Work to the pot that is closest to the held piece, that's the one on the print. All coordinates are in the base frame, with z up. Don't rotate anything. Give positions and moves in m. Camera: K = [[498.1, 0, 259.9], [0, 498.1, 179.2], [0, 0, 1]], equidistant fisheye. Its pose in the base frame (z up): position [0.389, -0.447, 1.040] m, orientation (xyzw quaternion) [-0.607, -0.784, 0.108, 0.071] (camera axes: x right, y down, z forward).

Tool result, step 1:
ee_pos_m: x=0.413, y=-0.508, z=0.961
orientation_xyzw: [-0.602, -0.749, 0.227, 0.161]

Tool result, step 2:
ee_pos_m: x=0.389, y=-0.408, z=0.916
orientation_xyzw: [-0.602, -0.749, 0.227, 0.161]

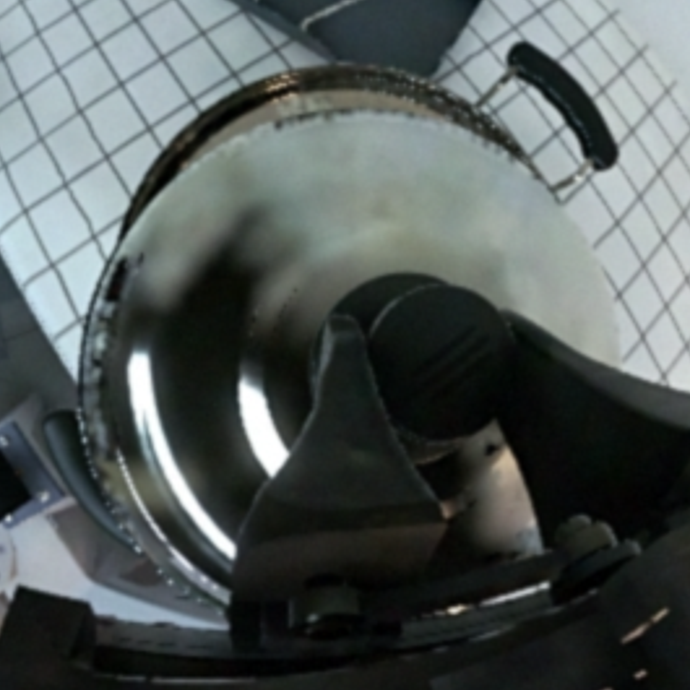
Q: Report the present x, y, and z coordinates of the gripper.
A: x=0.389, y=-0.408, z=0.916
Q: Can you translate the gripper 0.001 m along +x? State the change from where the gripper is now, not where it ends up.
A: x=0.001, y=0.000, z=0.000
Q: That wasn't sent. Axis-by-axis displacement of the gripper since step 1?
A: x=-0.024, y=0.100, z=-0.045
